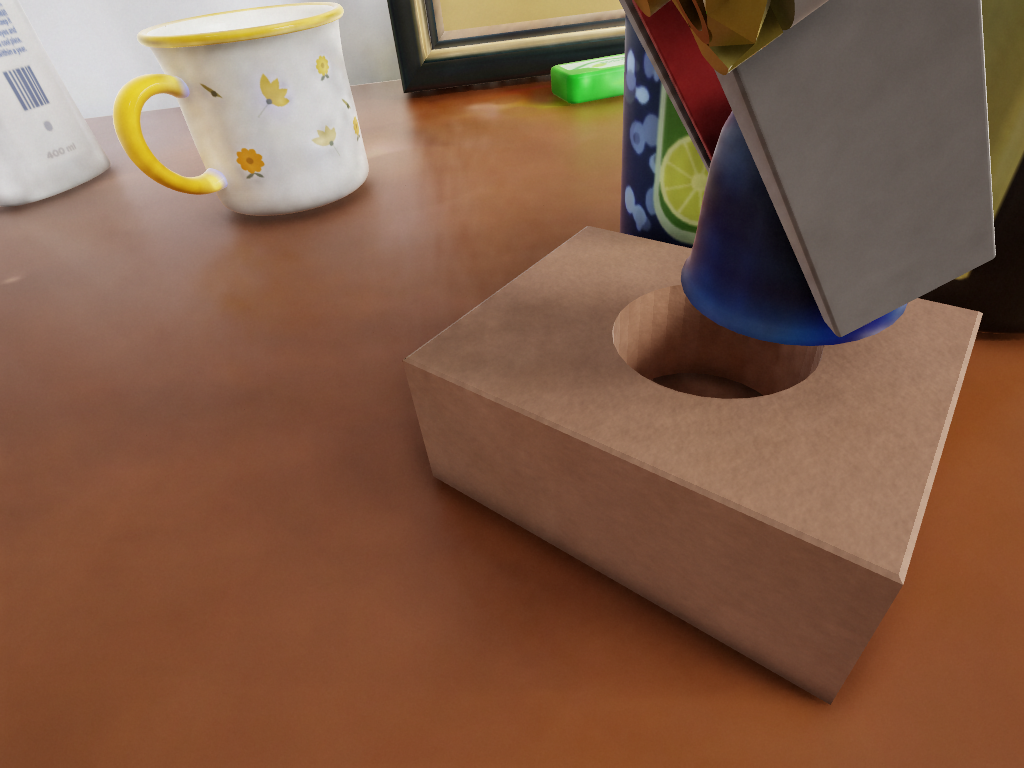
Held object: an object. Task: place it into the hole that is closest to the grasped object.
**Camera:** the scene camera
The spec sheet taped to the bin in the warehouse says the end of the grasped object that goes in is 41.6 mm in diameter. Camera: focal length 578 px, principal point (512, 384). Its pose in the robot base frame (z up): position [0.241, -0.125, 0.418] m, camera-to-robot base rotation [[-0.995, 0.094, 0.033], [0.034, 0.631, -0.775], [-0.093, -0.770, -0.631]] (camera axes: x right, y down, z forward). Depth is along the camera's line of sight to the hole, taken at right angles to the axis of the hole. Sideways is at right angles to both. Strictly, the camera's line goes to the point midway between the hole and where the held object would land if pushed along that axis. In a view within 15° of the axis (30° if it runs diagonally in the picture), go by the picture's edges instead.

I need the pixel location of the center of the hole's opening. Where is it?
(713, 333)

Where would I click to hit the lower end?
(788, 278)

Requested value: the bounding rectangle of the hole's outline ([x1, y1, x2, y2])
[612, 283, 822, 398]

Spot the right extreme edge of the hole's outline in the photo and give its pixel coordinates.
(823, 348)

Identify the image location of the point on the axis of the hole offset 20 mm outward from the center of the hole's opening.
(725, 254)

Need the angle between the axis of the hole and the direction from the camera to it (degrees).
55.9°

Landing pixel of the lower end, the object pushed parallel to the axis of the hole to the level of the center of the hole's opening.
(771, 349)

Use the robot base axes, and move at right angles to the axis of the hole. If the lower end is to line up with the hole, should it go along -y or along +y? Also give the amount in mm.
-y, 8.1 mm

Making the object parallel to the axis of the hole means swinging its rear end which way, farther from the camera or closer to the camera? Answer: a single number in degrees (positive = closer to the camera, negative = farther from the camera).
-4.5

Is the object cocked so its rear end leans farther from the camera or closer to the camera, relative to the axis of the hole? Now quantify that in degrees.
Closer, 4.5°

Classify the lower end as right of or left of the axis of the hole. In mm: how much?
Right, 12.8 mm

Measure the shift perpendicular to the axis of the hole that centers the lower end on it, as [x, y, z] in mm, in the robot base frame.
[10.4, -8.1, 0.0]

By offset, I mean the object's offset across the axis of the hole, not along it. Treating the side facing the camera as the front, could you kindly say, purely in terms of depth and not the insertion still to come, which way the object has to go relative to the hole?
Toward the back

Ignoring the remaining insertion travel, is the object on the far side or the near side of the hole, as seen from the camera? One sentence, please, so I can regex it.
It is on the near side.

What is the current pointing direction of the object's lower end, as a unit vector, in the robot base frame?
[-0.03, -0.07, -1.00]
